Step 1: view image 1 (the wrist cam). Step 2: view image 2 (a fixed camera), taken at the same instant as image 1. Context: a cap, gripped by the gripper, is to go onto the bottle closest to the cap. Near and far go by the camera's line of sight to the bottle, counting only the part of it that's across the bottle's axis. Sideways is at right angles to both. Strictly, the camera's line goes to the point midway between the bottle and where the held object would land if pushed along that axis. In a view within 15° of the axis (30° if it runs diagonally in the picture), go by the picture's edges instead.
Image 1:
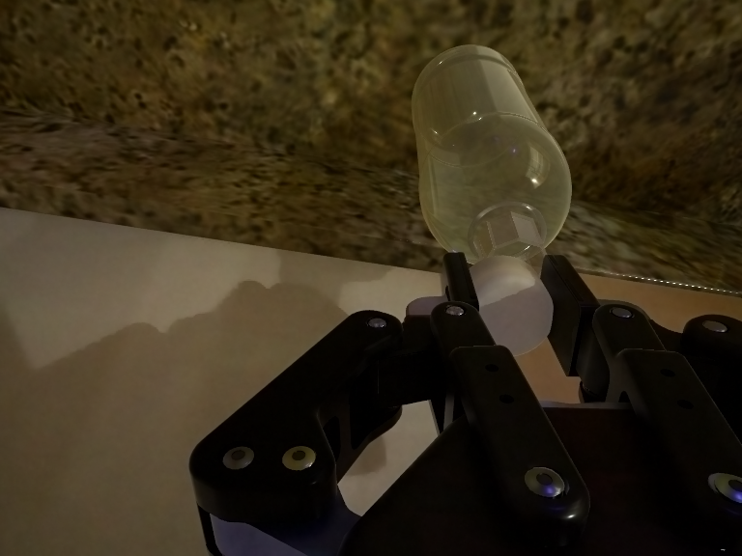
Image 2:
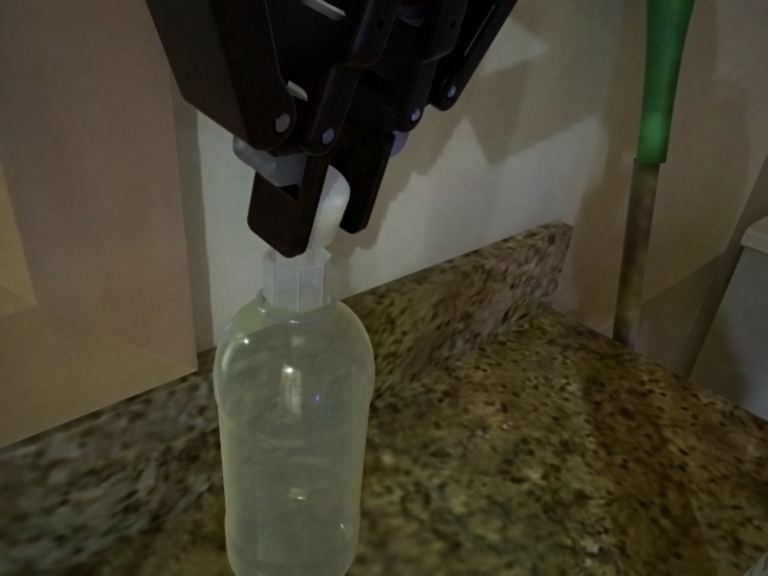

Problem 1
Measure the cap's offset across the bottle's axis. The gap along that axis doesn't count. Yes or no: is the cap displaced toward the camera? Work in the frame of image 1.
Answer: No
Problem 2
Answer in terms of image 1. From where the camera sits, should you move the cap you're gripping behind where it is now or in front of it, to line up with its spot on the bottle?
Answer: In front
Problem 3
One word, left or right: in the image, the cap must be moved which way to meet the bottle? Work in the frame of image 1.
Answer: right
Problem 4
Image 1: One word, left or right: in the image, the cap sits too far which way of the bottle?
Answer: left
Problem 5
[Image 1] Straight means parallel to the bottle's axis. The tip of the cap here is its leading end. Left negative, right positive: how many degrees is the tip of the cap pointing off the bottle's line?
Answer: -4°
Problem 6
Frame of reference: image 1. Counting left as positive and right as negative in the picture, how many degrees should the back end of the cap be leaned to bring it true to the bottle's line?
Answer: 4°
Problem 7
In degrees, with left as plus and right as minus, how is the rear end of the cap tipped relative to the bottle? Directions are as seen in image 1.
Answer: -4°
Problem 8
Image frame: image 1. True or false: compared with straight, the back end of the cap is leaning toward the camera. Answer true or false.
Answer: true
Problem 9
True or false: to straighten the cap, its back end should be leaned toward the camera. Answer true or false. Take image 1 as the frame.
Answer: false
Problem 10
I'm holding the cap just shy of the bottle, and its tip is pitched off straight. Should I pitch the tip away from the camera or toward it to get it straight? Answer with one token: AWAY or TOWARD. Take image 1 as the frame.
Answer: TOWARD
